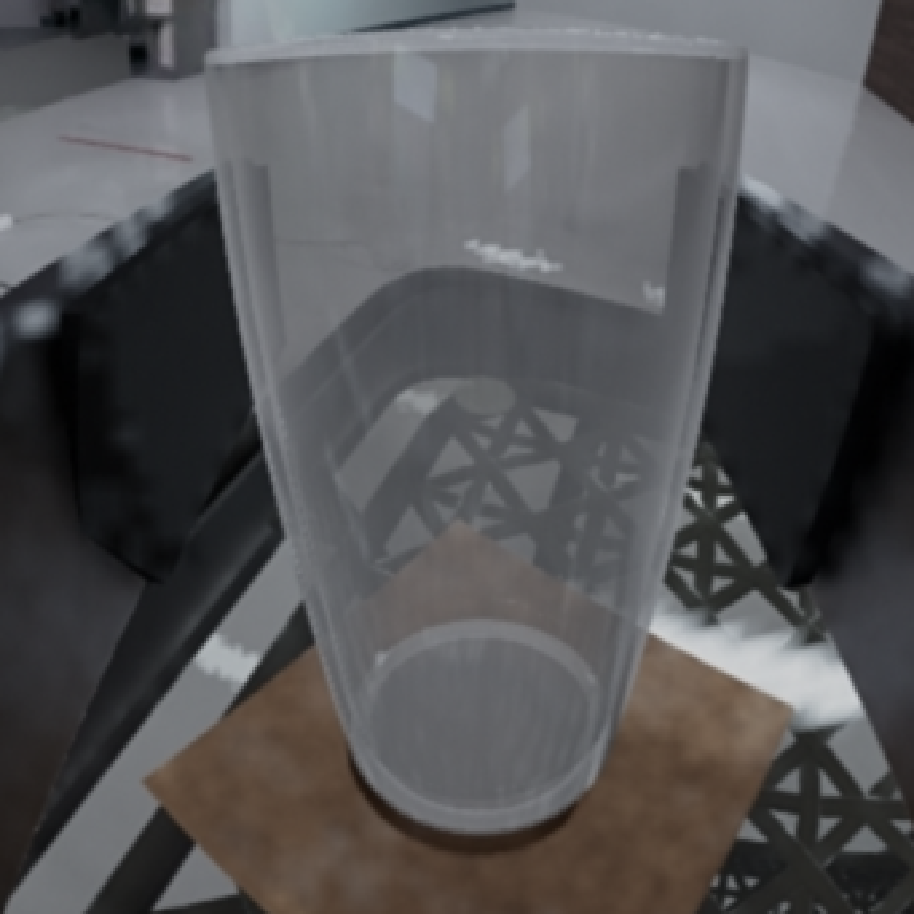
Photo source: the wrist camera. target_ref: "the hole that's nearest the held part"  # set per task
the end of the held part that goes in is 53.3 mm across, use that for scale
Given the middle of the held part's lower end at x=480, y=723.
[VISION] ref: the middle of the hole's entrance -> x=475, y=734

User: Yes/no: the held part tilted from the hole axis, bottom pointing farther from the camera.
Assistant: No

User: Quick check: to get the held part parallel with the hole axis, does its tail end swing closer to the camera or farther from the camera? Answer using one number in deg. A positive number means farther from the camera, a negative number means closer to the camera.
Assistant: -7

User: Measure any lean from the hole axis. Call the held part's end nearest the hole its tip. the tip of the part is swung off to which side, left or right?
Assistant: right

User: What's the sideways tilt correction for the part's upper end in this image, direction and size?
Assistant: Right, 8°
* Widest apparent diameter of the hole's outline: 258 px
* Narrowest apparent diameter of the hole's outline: 222 px
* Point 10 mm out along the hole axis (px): x=481, y=717
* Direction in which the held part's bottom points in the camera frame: [0.02, 0.92, 0.38]
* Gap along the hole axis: 7 mm
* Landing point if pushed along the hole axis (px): x=477, y=735
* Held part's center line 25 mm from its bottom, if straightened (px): x=496, y=669
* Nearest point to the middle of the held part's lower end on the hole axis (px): x=479, y=722
